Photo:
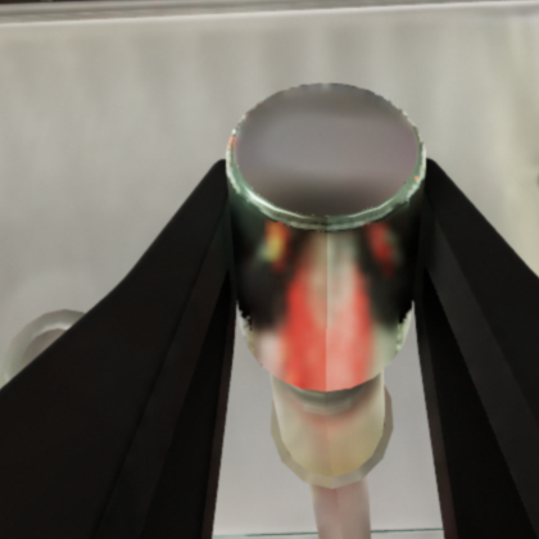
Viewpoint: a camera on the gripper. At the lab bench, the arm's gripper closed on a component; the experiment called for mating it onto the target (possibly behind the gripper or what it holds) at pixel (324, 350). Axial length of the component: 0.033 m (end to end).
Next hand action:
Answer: Tilt the component's rear end 4 degrees left and 7 degrees toward the camera, pivoting on its bottom. Move the component 0.0060 m away from the camera. Then guide it straight on.
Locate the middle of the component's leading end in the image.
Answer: (324, 303)
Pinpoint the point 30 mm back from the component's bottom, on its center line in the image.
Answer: (325, 155)
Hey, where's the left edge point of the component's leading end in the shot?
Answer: (238, 311)
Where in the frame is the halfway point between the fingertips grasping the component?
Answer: (324, 191)
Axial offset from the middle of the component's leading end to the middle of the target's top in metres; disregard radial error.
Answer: 0.0274 m
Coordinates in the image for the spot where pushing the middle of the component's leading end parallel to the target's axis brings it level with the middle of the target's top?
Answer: (333, 385)
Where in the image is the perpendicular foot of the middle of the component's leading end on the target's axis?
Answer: (315, 266)
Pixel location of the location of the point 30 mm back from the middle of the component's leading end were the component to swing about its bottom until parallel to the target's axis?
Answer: (312, 179)
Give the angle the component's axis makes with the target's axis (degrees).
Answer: 8 degrees
